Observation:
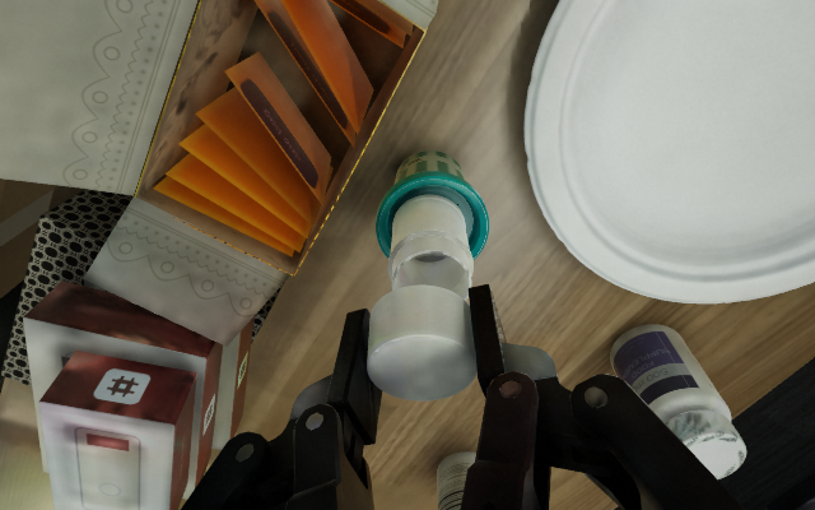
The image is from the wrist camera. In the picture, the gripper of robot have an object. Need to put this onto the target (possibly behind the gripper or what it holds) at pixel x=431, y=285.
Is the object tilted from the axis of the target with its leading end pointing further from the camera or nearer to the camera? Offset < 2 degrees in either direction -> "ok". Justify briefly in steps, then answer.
Leading end at (421, 320)
20 mm back along its center line: (422, 373)
If it were straight, that would be at (421, 363)
The difference has a component of 10.9 px further from the camera
At about 2.63 px/mm, that's 10.9 / 2.63 = 4.1 mm
Its rear end leans asin(4.1 / 20) = 12° that way, so its leading end points nearer to the camera
Final answer: Nearer
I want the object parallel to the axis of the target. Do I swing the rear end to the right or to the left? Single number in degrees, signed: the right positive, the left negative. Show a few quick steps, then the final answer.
Leading end at (421, 320)
20 mm back along its center line: (422, 373)
If it were straight, that would be at (421, 363)
The difference has a component of 0.6 px to the right
At about 3.5 px/mm, that's 0.6 / 3.5 = 0.2 mm
Its rear end leans asin(0.2 / 20) = 1° that way, so its leading end points to the left
Final answer: -1
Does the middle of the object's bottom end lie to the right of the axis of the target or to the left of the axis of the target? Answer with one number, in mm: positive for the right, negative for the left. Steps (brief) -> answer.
Leading end at (421, 320), target at (431, 285)
Gap along the axis ≈ 27.6 mm
Pushed straight on, it lands at (421, 273)
Its miss has a component of 9.7 px to the left
Scale that way ≈ 2.74 px/mm
Offset = 9.7 / 2.74 = 3.5 mm
Final answer: -3.5
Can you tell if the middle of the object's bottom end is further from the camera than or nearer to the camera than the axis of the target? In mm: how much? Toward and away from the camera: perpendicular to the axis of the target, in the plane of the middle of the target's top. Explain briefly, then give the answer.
Leading end at (421, 320), target at (431, 285)
Gap along the axis ≈ 27.6 mm
Pushed straight on, it lands at (421, 273)
Its miss has a component of 12.2 px nearer to the camera
Scale that way ≈ 2.3 px/mm
Offset = 12.2 / 2.3 = 5.3 mm
Final answer: Nearer, 5.3 mm
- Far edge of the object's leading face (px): (422, 352)
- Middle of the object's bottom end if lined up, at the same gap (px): (432, 333)
